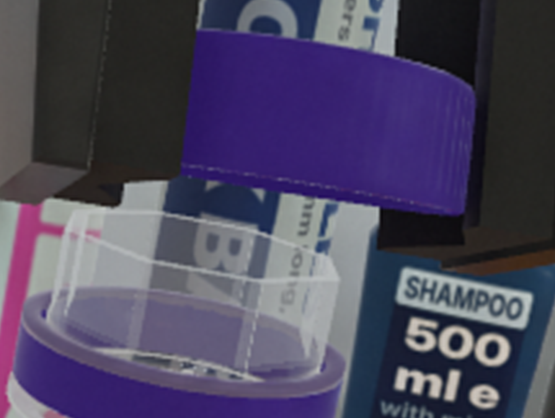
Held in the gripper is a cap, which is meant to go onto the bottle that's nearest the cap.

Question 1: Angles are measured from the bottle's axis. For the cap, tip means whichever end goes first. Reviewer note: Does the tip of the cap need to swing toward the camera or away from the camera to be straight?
The tip needs to swing 10° away from the camera.
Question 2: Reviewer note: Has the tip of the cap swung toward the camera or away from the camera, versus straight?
The tip has swung 10° toward the camera.
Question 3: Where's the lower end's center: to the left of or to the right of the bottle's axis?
right
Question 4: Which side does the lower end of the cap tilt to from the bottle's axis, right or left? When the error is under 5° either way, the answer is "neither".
neither
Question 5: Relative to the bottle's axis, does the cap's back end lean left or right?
left
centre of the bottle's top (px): [203, 243]
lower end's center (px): [288, 188]
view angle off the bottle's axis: 79°
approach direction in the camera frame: [-0.19, 0.97, 0.17]
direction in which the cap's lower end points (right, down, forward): [-0.16, 0.99, -0.01]
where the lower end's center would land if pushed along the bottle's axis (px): [274, 259]
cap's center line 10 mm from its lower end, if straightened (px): [310, 82]
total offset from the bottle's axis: 7 mm
